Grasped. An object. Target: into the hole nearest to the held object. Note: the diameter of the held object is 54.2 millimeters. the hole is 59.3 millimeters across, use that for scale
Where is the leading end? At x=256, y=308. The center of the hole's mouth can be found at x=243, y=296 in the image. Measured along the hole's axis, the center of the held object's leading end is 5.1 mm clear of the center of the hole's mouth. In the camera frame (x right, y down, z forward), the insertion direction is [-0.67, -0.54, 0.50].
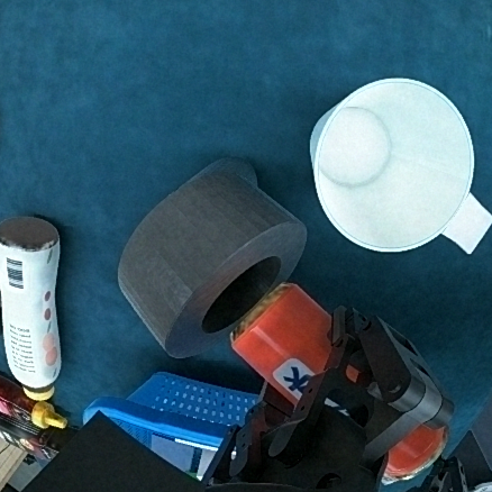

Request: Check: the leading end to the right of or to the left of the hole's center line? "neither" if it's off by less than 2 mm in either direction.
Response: neither

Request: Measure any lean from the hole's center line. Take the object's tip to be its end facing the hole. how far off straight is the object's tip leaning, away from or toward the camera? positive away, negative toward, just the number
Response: -13°

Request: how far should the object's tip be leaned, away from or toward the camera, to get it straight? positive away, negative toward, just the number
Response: +13°

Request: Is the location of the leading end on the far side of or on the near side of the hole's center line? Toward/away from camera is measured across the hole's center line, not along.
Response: Far side

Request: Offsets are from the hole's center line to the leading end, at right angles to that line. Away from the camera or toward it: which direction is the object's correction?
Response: Toward the camera.
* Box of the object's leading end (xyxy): [228, 280, 283, 335]
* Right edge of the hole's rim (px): x=280, y=259
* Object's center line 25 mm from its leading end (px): x=286, y=336
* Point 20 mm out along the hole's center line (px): x=268, y=321
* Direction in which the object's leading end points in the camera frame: [-0.70, -0.64, 0.30]
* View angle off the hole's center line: 72°
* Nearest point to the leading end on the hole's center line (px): x=249, y=302
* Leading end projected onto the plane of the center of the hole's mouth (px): x=250, y=303
